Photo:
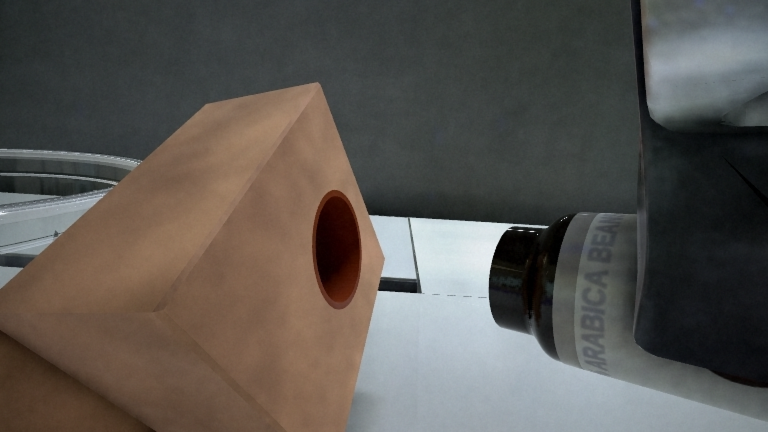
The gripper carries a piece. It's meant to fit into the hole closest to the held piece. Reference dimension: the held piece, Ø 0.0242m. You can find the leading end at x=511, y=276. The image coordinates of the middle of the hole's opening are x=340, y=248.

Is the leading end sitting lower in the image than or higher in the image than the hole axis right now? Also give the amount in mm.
7.1 mm lower

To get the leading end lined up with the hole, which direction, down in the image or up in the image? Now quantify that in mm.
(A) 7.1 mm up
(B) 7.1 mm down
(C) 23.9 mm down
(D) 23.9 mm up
A

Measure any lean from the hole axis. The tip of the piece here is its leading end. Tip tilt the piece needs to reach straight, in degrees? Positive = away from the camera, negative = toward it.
-23.2°

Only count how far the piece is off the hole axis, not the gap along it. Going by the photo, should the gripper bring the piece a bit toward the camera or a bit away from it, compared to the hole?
A bit away from the camera, 11.0 mm.

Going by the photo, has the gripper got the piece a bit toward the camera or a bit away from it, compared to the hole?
A bit toward the camera, 11.0 mm.

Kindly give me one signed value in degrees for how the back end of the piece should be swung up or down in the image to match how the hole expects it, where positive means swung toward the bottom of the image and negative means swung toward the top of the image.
-9.2°

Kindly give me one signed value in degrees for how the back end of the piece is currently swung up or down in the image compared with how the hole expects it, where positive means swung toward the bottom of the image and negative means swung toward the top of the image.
+9.2°
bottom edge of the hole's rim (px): x=341, y=302
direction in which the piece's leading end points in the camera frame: [-0.75, -0.05, 0.66]
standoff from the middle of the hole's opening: 38.1 mm
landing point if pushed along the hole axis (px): x=319, y=282
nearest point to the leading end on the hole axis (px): x=508, y=239
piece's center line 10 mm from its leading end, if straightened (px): x=573, y=275
